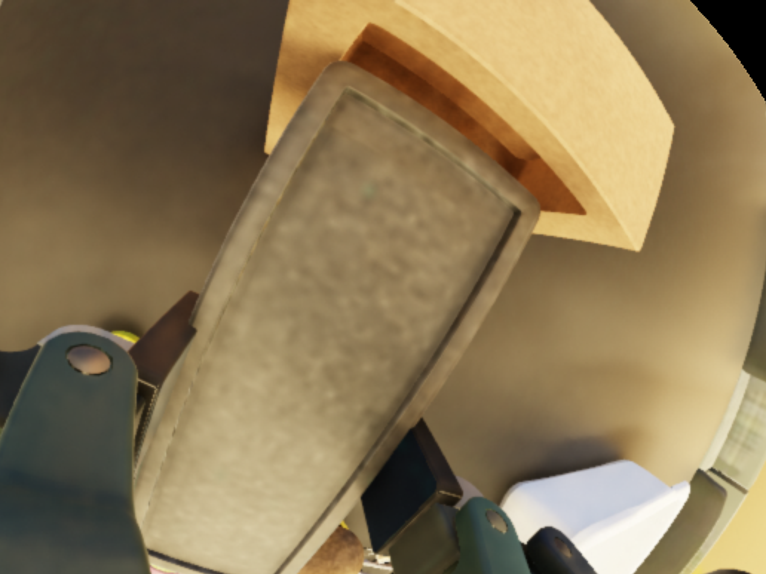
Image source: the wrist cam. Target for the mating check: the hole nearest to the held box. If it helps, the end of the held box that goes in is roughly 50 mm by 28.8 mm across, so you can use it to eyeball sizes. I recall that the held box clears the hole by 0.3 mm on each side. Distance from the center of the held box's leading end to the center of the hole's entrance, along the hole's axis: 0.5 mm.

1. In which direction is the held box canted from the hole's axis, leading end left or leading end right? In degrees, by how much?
1 degree left
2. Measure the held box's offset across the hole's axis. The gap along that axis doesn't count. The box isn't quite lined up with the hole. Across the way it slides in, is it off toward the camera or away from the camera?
away
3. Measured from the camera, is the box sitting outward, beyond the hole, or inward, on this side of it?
Outward
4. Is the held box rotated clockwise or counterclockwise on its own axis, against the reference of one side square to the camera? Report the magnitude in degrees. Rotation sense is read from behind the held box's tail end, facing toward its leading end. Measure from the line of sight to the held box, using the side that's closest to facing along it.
14 degrees clockwise
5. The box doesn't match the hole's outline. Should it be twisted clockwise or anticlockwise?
clockwise
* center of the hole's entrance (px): [455, 135]
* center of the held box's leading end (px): [423, 142]
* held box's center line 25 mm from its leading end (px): [369, 239]
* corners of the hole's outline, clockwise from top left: [364, 17], [589, 215], [497, 209], [323, 86]
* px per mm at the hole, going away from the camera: 2.3
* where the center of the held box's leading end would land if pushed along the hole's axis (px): [425, 140]
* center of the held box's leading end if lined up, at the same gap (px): [453, 137]
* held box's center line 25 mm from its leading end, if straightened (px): [368, 239]
